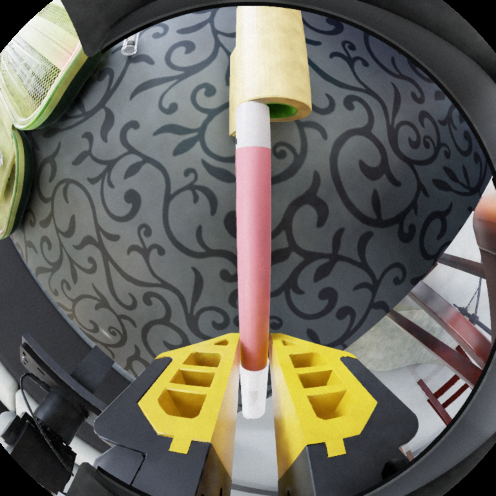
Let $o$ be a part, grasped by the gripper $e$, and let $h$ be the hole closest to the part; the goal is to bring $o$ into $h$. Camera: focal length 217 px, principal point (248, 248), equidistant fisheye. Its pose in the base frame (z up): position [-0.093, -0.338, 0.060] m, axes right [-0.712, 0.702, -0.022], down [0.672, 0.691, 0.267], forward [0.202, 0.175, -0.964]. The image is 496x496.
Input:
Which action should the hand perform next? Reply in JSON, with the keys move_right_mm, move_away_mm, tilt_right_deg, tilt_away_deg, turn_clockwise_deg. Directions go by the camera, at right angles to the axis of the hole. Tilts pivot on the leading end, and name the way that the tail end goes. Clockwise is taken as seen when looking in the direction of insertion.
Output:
{"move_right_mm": 7.3, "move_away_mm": 6.0, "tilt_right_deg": 0, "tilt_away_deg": 2, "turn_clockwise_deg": 0}
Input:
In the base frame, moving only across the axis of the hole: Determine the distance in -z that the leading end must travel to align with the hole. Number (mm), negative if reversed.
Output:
6
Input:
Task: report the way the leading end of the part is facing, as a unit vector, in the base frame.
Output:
[-0.69, -0.72, -0.03]
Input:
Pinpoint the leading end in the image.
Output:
(252, 106)
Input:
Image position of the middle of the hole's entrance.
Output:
(273, 111)
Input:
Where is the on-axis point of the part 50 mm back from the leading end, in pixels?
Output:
(254, 250)
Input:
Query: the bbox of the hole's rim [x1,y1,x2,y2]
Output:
[252, 103, 295, 117]
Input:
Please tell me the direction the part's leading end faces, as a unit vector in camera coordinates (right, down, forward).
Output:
[-0.01, -0.97, -0.24]
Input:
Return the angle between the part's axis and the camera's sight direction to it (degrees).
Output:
66.5°
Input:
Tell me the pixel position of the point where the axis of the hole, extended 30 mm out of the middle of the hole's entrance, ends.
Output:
(274, 190)
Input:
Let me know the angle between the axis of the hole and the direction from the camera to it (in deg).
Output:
69.5°
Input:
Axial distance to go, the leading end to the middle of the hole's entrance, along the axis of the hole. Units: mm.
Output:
0 mm
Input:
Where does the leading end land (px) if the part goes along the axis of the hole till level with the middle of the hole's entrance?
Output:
(252, 105)
